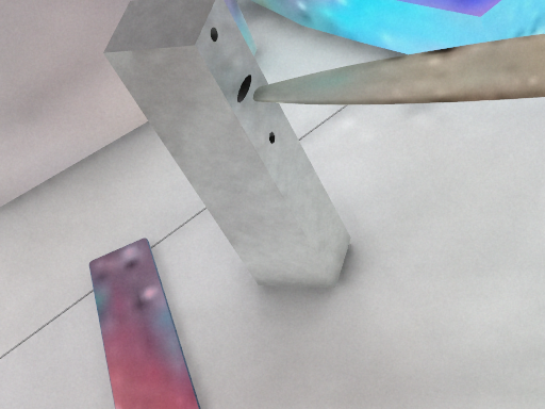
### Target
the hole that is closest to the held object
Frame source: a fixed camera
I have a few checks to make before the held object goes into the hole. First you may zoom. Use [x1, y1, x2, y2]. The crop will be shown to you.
[210, 0, 390, 180]
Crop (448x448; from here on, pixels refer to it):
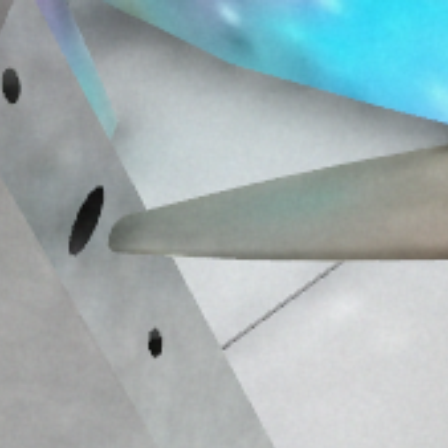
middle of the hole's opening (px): (86, 220)
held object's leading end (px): (112, 234)
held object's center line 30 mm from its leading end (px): (329, 213)
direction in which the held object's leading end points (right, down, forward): [-0.92, 0.05, 0.38]
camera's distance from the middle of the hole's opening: 35.9 cm
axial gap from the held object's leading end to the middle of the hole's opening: 3.0 mm
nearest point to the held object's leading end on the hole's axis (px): (107, 219)
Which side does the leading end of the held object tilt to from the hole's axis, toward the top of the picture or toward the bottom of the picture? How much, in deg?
down, 2.1°
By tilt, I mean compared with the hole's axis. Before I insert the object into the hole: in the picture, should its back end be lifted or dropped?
Dropped
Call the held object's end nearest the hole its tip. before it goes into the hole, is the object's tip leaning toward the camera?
yes
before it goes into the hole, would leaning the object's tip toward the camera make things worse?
yes
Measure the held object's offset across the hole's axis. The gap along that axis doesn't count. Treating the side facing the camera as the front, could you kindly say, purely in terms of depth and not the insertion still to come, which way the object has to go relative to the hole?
Toward the front
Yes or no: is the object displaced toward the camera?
No
